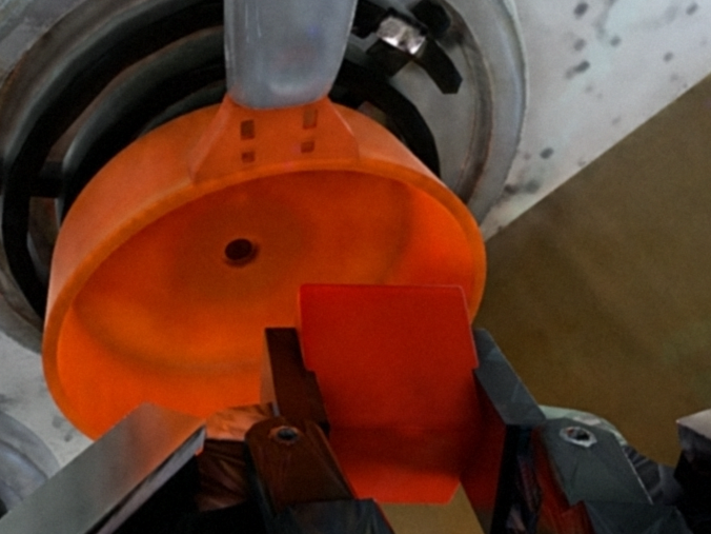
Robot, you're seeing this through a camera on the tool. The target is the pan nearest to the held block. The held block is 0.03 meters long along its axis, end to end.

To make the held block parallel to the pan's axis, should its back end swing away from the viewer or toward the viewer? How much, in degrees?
toward, 1°
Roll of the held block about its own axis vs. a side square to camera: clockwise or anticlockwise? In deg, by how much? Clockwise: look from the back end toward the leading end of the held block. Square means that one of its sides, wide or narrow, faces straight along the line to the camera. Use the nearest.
clockwise, 14°
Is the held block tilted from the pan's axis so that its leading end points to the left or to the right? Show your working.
Leading end at [368, 329]
20 mm back along its center line: [379, 419]
If it were straight, that would be at [404, 412]
The difference has a component of 26.5 px to the left
At about 5.66 px/mm, that's 26.5 / 5.66 = 4.7 mm
Its back end leans asin(4.7 / 20) = 14° that way, so its leading end points to the right
Final answer: right
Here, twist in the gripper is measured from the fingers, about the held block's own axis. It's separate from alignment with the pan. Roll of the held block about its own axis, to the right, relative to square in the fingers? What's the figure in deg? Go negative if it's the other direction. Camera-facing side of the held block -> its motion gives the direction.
0
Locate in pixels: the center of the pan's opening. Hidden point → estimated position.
[270, 336]
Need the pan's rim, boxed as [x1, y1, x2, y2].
[58, 170, 473, 457]
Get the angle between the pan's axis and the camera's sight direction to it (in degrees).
52°
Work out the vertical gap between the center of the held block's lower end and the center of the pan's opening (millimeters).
5.8 mm
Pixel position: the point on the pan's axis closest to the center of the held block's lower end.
[278, 358]
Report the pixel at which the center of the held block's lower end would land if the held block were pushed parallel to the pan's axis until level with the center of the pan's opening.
[358, 307]
